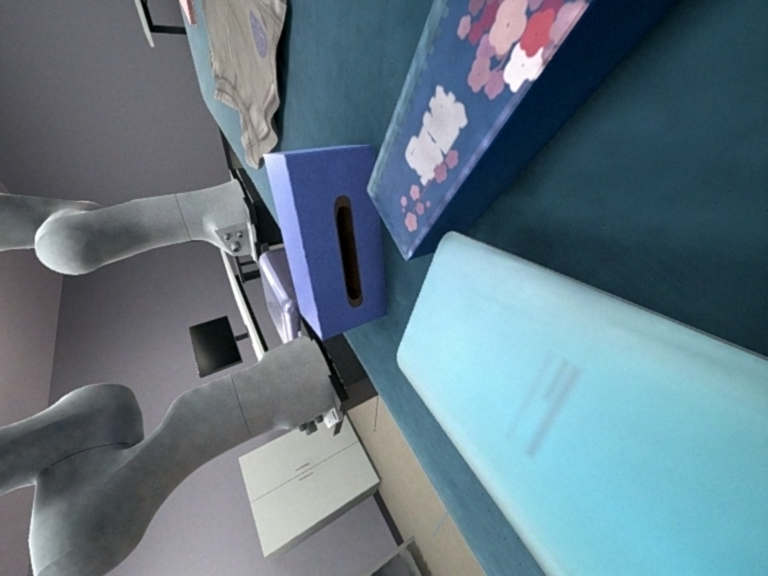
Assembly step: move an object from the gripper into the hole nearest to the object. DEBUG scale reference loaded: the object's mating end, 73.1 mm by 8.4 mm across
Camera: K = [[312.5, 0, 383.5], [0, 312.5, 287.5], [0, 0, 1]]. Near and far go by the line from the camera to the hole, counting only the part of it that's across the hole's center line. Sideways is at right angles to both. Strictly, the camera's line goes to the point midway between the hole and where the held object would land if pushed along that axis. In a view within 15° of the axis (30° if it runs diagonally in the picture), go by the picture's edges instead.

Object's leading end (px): (420, 299)
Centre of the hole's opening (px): (349, 256)
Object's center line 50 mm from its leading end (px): (487, 355)
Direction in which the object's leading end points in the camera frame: [-0.38, -0.37, 0.84]
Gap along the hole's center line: 101.6 mm
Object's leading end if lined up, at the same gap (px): (434, 307)
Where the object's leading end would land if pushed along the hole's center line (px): (337, 249)
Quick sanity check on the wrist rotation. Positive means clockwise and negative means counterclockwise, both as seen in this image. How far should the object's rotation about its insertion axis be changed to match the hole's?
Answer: -25.3°
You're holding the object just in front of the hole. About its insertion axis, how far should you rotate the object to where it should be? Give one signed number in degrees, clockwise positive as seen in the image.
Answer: -25.3°
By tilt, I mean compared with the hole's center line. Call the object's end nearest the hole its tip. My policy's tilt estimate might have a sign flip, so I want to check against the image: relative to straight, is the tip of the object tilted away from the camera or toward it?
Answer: The tip is tilted away from the camera.
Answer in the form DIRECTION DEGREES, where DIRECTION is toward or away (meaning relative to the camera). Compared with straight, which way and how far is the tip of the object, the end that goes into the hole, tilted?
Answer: away 7.1
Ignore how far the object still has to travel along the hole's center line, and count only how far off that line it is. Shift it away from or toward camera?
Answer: Away
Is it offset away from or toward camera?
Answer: Toward
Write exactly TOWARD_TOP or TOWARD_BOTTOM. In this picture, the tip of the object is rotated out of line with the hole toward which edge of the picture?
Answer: TOWARD_TOP
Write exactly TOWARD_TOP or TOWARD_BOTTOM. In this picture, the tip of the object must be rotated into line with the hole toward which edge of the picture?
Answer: TOWARD_BOTTOM
